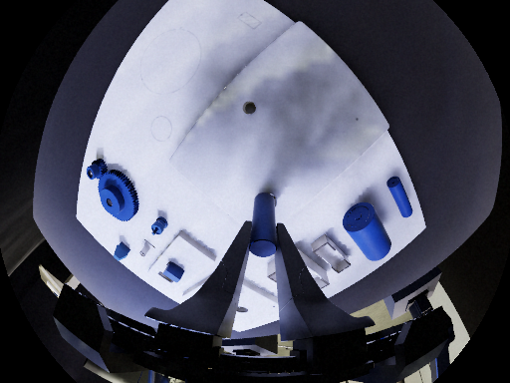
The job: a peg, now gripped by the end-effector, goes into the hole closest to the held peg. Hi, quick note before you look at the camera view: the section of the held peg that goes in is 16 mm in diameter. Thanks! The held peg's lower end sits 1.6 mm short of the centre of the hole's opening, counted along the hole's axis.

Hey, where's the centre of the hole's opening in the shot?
(266, 202)
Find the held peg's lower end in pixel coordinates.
(264, 200)
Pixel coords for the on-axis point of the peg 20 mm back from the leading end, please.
(263, 216)
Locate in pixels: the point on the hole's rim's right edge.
(276, 202)
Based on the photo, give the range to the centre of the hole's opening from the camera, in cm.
14.4 cm
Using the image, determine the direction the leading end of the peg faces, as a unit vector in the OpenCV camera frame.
[0.06, -0.52, 0.85]
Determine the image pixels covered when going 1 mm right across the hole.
1.2
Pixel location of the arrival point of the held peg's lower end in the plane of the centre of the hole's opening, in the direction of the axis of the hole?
(264, 199)
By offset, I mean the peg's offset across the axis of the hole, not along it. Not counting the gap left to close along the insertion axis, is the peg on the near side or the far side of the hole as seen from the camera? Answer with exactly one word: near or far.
near
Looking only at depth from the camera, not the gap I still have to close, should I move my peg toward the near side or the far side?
Toward the far side.
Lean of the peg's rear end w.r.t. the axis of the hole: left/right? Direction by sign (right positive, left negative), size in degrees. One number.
0
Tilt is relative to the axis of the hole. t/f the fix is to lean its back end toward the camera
true
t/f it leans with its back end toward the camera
false
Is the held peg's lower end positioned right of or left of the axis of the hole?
left
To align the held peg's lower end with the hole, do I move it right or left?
right
